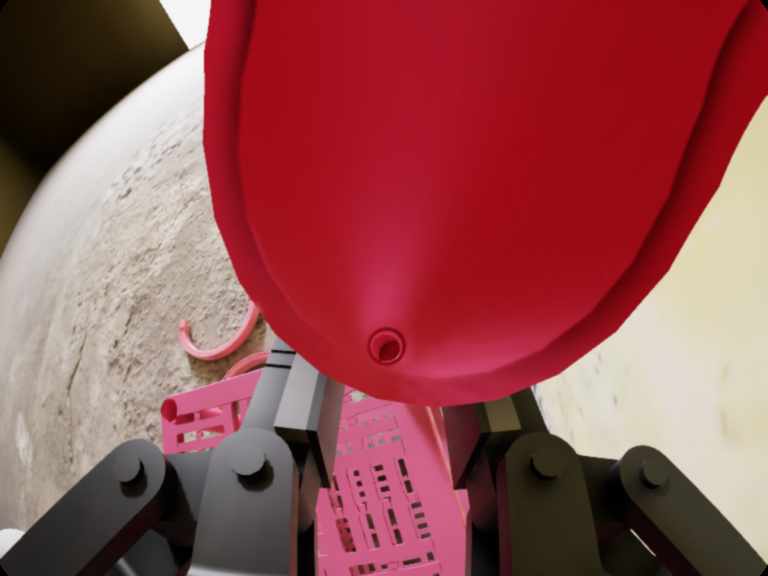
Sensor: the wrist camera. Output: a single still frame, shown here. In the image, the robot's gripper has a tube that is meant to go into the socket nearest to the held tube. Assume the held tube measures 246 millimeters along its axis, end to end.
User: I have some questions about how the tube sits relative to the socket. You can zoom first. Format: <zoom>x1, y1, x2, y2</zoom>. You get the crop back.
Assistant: <zoom>320, 280, 450, 410</zoom>
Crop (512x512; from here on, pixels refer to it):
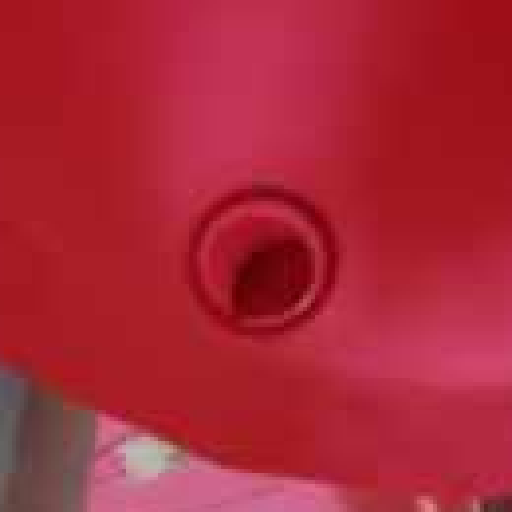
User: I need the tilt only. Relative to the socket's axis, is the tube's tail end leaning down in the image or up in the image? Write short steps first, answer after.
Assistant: Leading end at (258, 269)
50 mm back along its center line: (265, 250)
If it were straight, that would be at (170, 156)
The difference has a component of 93.0 px down in the image
At about 7.54 px/mm, that's 93.0 / 7.54 = 12.3 mm
Its tail end leans asin(12.3 / 50) = 14° that way, so its leading end points up in the image
Answer: Down
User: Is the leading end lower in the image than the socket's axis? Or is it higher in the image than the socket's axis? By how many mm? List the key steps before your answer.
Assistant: Leading end at (258, 269), socket at (261, 259)
Gap along the axis ≈ 6.8 mm
Pushed straight in, it lands at (268, 281)
Its miss has a component of 22.6 px down in the image
Scale that way ≈ 5.71 px/mm
Offset = 22.6 / 5.71 = 4.0 mm
Answer: 4.0 mm lower
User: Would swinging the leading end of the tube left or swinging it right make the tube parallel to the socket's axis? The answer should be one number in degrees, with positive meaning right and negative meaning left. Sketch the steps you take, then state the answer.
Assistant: Leading end at (258, 269)
50 mm back along its center line: (265, 250)
If it were straight, that would be at (170, 156)
The difference has a component of 90.2 px right
At about 7.81 px/mm, that's 90.2 / 7.81 = 11.5 mm
Its tail end leans asin(11.5 / 50) = 13° that way, so its leading end points left
Answer: 13
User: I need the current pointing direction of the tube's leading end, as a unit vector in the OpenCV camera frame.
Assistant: [-0.01, 0.23, 0.97]
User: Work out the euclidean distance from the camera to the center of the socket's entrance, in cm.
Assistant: 21.6 cm
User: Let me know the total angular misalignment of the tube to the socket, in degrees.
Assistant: 20
